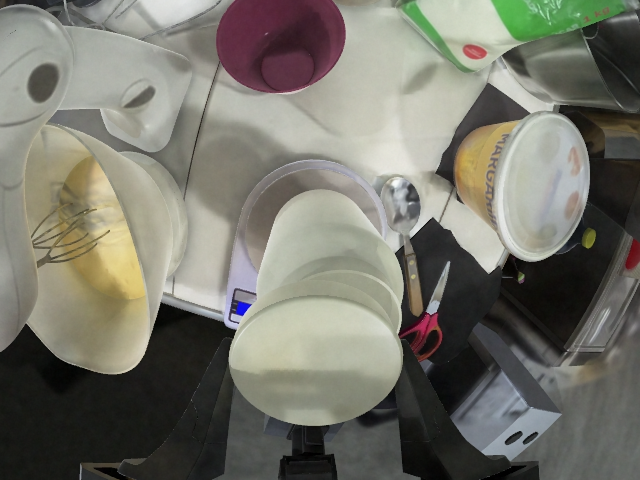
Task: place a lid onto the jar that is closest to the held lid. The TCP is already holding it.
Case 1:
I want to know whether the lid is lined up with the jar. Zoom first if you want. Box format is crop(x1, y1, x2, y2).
crop(180, 160, 500, 480)
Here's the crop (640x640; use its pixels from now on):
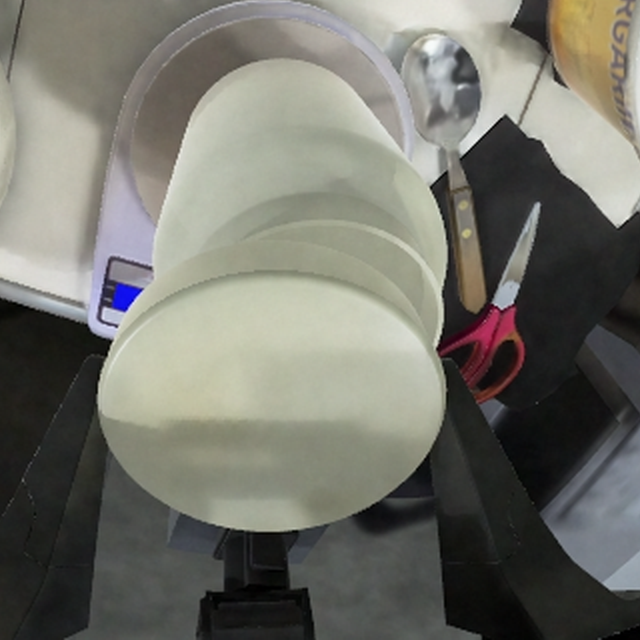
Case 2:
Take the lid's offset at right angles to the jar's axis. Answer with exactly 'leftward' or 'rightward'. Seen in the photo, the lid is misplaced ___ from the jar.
leftward
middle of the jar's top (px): (315, 339)
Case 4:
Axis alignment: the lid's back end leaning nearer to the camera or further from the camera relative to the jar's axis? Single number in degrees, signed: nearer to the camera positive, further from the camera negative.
5
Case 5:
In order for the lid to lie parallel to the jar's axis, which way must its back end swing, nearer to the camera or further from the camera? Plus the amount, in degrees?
further, 5 degrees
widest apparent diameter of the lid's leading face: 319 px
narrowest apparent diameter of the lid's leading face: 250 px
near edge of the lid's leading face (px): (248, 241)
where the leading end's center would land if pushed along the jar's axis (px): (267, 341)
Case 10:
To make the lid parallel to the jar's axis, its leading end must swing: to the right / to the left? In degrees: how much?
left, 1 degree
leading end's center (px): (271, 387)
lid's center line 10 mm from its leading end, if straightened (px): (273, 417)
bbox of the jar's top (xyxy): [179, 219, 442, 428]
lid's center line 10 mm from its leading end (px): (272, 414)
